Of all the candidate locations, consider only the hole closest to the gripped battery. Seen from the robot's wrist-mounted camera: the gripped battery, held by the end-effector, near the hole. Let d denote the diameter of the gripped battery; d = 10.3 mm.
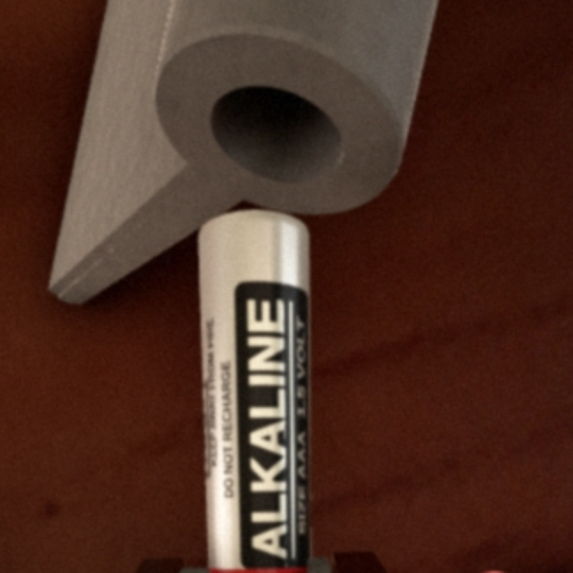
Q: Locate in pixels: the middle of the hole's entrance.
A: (277, 139)
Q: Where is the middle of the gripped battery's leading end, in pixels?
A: (253, 231)
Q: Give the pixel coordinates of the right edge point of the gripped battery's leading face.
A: (308, 232)
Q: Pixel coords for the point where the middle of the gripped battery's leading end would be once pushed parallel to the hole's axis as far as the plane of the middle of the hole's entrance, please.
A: (278, 120)
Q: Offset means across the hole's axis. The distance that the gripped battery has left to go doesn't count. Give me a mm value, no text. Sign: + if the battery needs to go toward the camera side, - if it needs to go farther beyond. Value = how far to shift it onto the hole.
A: -3
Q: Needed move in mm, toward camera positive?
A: -3 mm
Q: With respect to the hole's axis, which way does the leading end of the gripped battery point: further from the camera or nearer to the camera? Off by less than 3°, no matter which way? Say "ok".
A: Nearer
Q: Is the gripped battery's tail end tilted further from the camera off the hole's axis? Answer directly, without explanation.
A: Yes
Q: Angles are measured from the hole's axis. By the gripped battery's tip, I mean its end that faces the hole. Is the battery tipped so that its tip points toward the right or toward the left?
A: Its tip points toward the left.
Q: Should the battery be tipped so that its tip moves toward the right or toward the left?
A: Its tip should move toward the right.
